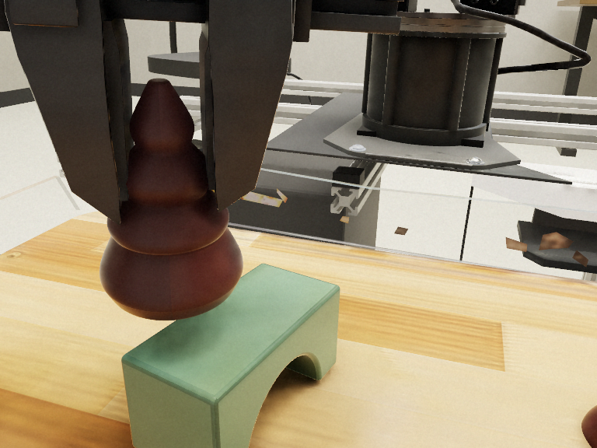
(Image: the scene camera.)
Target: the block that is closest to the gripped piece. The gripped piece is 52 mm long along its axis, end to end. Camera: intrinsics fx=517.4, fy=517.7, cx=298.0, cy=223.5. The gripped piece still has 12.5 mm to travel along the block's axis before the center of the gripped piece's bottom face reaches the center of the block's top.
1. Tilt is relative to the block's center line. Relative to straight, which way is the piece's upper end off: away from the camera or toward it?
Its upper end is off toward the camera.
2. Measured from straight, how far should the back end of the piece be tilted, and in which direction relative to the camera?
7°, away from the camera
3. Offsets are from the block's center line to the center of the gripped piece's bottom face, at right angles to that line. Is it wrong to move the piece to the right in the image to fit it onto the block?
No
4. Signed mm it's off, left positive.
17.3 mm
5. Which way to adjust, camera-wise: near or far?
Far.
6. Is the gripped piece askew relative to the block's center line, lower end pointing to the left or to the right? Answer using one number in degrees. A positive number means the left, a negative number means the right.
1
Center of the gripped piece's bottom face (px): (175, 285)
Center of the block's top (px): (243, 315)
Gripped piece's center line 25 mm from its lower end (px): (167, 196)
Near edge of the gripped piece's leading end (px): (173, 325)
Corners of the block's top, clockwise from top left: (117, 355), (262, 260), (342, 284), (214, 401)
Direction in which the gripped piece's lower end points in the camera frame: [-0.05, 0.87, 0.49]
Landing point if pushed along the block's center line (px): (178, 327)
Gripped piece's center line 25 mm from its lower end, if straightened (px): (167, 191)
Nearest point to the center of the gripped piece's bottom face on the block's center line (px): (242, 275)
